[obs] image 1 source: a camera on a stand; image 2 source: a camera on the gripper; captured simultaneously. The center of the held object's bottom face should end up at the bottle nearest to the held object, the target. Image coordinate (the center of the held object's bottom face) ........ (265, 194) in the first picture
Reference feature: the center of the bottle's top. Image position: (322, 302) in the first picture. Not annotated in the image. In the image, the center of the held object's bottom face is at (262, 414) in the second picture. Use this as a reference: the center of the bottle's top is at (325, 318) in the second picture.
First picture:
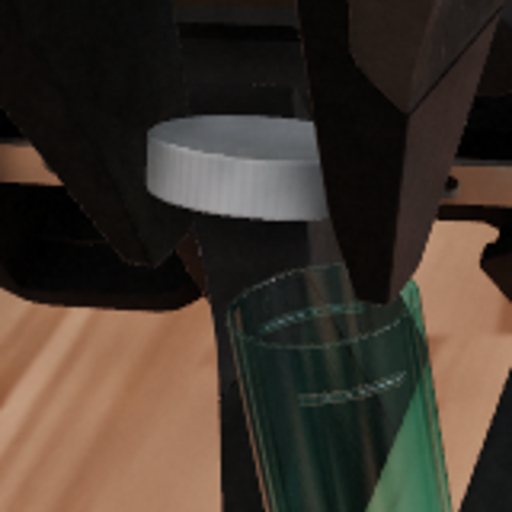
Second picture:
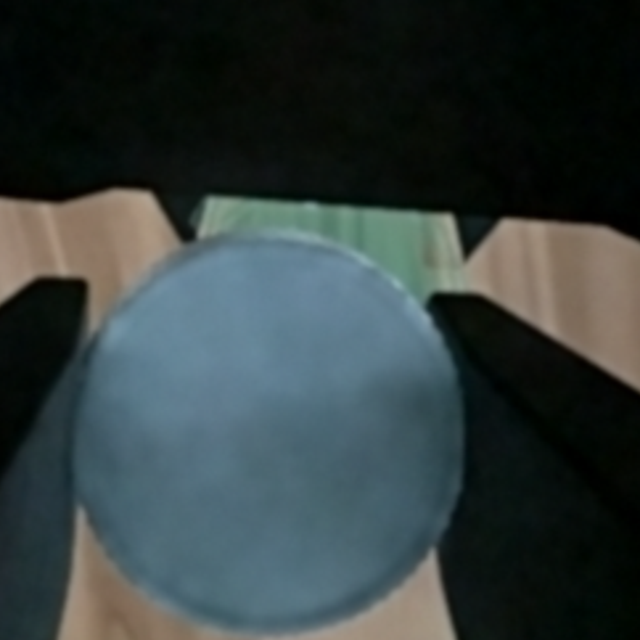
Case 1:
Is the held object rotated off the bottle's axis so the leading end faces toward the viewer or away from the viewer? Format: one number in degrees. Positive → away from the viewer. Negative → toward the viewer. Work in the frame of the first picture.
-10
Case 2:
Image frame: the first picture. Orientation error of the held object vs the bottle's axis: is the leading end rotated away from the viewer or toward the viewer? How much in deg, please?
10 degrees toward
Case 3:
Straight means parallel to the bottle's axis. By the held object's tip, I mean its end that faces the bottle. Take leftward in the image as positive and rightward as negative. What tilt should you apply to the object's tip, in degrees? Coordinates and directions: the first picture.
-12°
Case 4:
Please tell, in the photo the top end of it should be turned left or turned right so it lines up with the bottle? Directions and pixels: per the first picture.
left
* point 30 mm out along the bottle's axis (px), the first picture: (282, 59)
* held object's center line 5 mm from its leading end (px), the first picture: (266, 151)
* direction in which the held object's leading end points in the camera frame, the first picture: [-0.11, 0.94, 0.32]
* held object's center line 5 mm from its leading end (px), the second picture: (268, 433)
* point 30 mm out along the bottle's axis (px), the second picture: (326, 532)
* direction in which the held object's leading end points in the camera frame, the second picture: [-0.03, 0.01, 1.00]
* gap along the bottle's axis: 14.1 mm
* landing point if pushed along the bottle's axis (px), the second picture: (270, 329)
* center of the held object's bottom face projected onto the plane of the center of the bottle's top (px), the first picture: (284, 304)
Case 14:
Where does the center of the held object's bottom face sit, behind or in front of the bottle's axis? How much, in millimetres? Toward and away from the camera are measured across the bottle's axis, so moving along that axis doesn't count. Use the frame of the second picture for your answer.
1.2 mm behind
